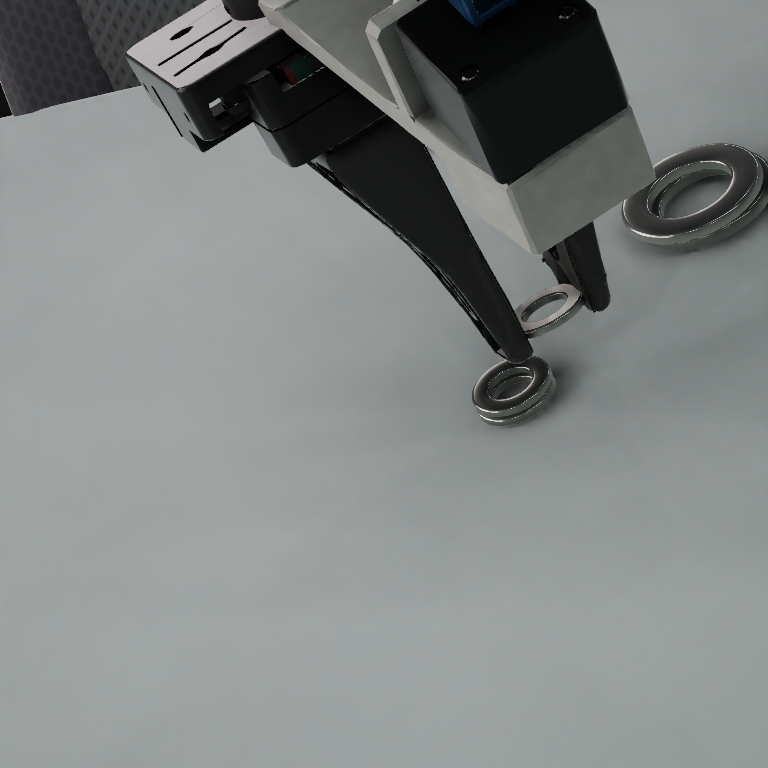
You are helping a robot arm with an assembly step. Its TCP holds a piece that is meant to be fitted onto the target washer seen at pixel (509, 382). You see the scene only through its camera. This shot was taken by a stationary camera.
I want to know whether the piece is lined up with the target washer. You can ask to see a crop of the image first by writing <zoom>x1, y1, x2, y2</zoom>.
<zoom>300, 200, 690, 590</zoom>
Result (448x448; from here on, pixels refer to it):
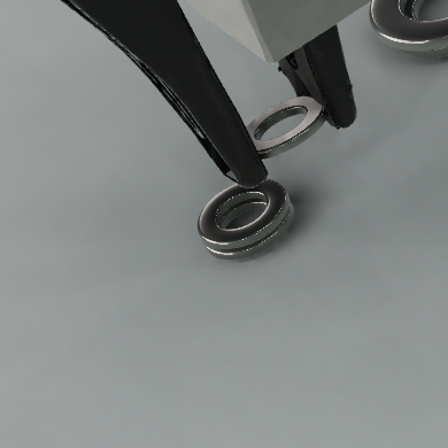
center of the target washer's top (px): (240, 209)
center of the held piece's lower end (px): (285, 130)
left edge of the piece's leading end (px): (241, 155)
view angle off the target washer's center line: 56°
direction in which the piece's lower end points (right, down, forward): [0.47, 0.80, 0.38]
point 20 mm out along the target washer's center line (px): (203, 135)
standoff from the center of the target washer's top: 1.6 cm
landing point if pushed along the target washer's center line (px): (315, 191)
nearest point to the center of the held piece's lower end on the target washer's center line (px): (210, 149)
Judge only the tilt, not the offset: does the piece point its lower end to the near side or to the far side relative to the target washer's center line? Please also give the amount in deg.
near side, 11°
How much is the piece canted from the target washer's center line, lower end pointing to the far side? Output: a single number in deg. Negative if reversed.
-11
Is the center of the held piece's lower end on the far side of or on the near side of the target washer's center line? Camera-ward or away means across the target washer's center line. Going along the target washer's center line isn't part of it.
near side
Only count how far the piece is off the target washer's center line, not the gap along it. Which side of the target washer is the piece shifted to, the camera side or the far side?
The camera side, 6 mm.
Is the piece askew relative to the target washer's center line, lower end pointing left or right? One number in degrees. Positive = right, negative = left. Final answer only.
2
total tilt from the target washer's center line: 11°
